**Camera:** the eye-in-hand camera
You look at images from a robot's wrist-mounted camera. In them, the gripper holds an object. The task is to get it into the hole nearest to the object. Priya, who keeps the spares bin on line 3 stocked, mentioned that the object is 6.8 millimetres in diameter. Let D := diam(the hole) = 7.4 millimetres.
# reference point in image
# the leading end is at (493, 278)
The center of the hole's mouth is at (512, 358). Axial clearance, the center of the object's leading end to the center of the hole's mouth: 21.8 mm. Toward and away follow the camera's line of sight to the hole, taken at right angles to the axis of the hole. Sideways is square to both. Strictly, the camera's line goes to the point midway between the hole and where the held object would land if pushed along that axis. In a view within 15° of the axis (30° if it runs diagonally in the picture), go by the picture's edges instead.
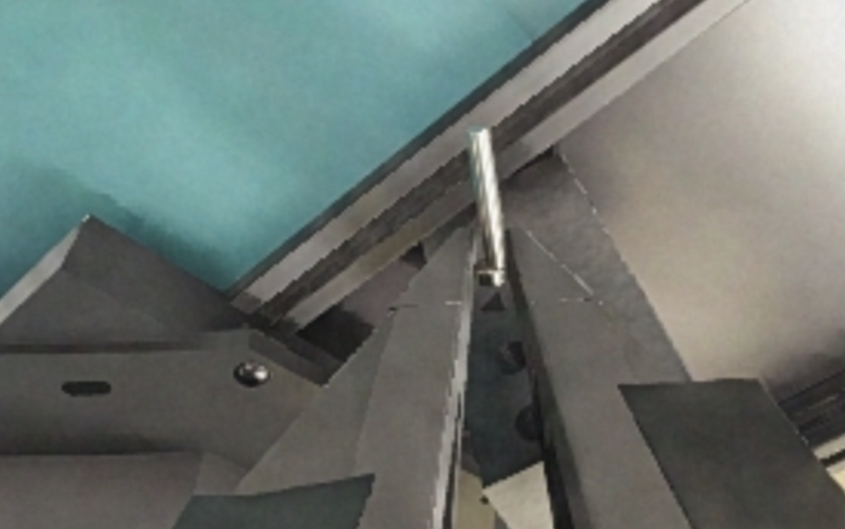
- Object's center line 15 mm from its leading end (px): (481, 201)
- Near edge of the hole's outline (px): (519, 371)
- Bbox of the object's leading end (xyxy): [474, 269, 511, 287]
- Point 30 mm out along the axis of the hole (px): (452, 257)
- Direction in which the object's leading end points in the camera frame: [0.14, 0.96, 0.25]
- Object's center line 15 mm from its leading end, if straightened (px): (461, 221)
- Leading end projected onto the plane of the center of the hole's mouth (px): (533, 349)

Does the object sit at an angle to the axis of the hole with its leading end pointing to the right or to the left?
Left

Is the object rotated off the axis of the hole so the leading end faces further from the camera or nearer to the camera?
Nearer

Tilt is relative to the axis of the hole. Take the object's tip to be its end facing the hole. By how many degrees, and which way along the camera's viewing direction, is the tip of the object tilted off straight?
15° toward the camera
